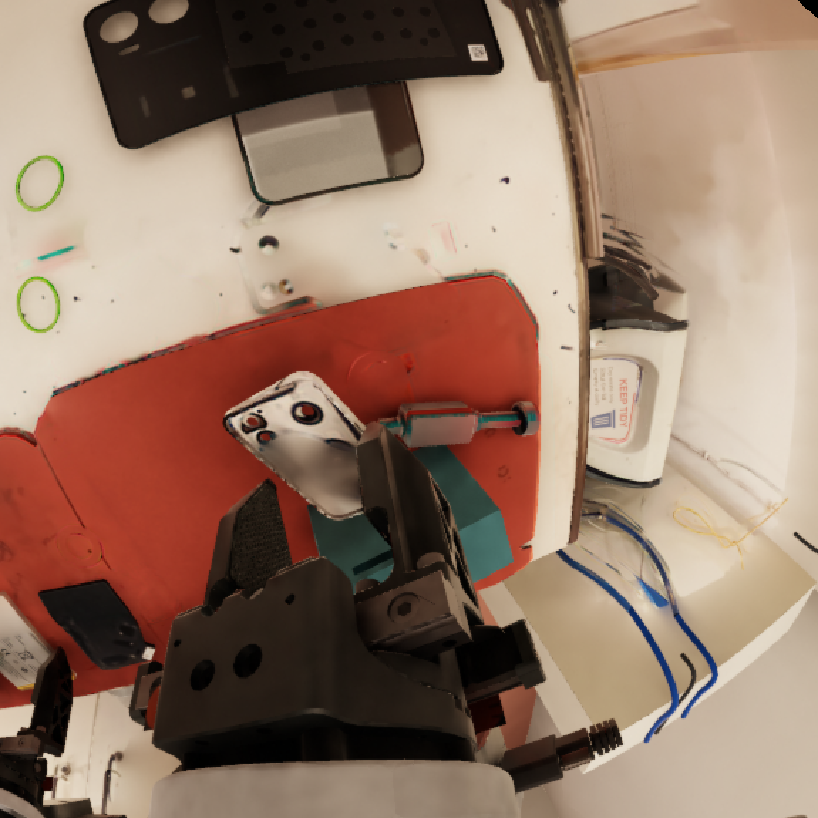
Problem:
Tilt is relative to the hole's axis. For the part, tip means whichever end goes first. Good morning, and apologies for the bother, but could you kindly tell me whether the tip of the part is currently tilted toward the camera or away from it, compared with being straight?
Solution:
Away
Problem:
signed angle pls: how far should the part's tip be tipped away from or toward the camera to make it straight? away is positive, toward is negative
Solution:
-3°
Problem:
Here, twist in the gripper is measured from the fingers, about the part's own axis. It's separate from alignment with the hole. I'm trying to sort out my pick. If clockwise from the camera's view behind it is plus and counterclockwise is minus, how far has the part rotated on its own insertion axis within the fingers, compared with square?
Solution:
15°
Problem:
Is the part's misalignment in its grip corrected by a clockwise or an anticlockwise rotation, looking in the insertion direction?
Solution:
Anticlockwise
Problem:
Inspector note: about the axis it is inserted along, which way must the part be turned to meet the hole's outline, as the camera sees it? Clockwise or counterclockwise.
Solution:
counterclockwise
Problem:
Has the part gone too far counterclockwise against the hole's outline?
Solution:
No
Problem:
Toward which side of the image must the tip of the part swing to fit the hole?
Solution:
Left
